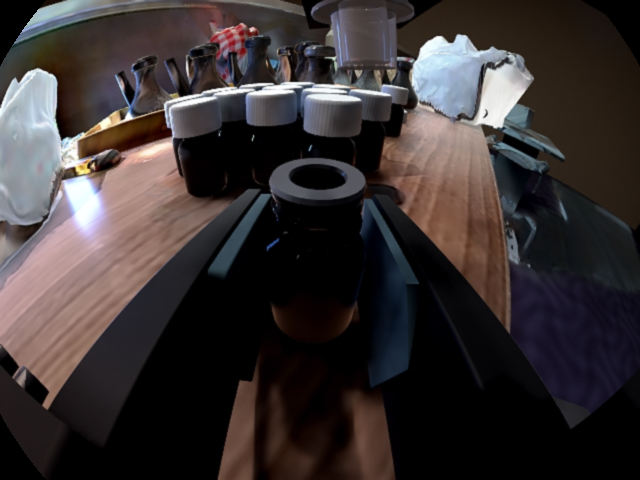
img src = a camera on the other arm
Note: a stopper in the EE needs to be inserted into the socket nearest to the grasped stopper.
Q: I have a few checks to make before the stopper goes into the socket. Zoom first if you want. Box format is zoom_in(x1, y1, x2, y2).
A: zoom_in(140, 0, 450, 310)
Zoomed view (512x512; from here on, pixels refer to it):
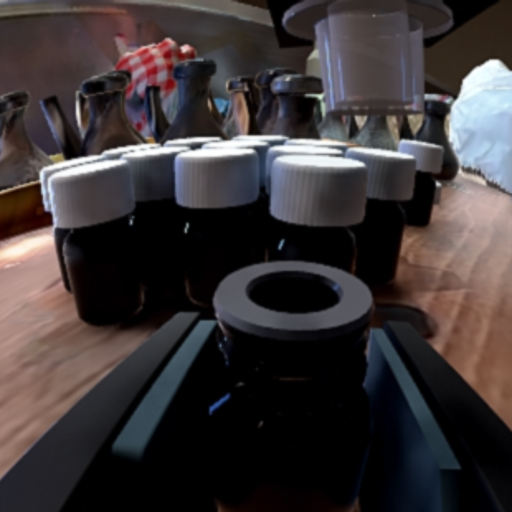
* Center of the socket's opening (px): [294, 290]
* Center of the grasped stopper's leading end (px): [375, 112]
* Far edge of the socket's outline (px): [298, 272]
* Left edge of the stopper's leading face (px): [325, 114]
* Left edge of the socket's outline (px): [248, 286]
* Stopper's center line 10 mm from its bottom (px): [368, 24]
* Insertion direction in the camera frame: [-0.05, 0.76, 0.65]
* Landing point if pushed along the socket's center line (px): [355, 291]

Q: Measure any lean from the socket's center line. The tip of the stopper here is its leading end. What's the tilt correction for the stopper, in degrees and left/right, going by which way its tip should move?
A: 8° left

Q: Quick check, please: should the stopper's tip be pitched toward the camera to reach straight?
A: No

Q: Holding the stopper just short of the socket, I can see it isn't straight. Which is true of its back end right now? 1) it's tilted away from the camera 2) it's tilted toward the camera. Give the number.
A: 1

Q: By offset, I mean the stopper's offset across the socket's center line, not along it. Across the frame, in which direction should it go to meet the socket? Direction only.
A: left

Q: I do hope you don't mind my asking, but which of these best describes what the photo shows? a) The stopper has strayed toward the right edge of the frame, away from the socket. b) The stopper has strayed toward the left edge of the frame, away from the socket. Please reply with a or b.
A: a

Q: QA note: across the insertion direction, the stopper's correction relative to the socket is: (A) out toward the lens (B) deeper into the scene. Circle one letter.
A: A

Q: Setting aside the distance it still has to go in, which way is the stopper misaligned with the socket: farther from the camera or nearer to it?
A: Farther
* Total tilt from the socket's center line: 9 degrees
